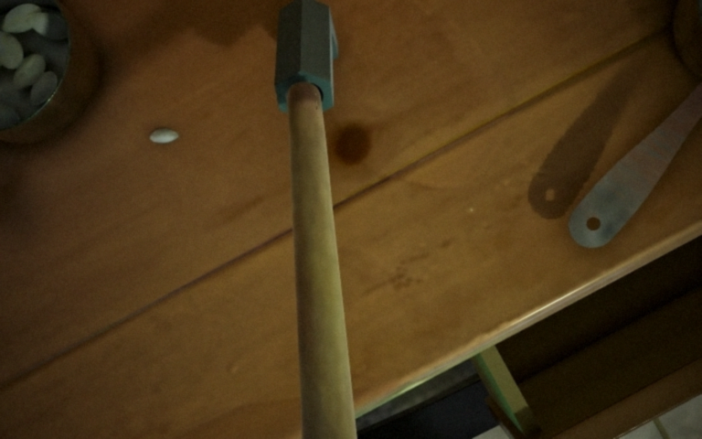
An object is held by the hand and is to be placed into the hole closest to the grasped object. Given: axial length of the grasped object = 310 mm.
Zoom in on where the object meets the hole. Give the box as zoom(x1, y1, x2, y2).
zoom(220, 10, 380, 170)
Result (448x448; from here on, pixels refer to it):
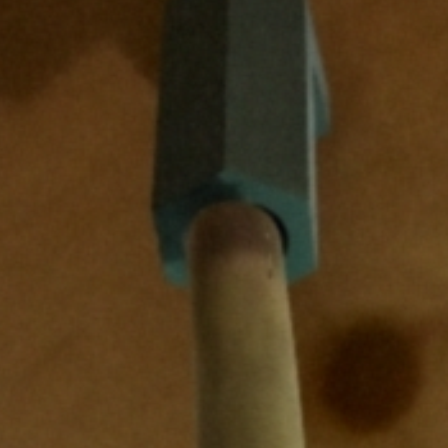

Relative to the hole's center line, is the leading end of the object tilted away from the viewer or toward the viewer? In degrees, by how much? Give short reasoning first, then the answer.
If it were straight, the object would be seen about 39° from end-on
It's seen about 36° from end-on
Its back end leans 39 - 36 = 3° toward the viewer, so its leading end points away from the viewer
=> away, 3°

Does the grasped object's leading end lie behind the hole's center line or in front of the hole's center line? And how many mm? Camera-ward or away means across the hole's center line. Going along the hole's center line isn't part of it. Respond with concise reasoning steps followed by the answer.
Leading end at (232, 228), hole at (235, 241)
Gap along the axis ≈ 5.4 mm
Pushed straight in, it lands at (232, 200)
Its miss has a component of 41.3 px toward the viewer
Scale that way ≈ 6.26 px/mm
Offset = 41.3 / 6.26 = 6.6 mm
=> in front, 6.6 mm

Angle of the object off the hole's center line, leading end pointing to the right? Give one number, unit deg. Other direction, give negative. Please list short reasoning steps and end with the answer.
Leading end at (232, 228)
30 mm back along its center line: (245, 389)
If it were straight, that would be at (228, 399)
The difference has a component of 15.9 px to the right
At about 8.91 px/mm, that's 15.9 / 8.91 = 1.8 mm
Its back end leans asin(1.8 / 30) = 3° that way, so its leading end points to the left
=> -3

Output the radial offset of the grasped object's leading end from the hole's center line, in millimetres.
6.6 mm
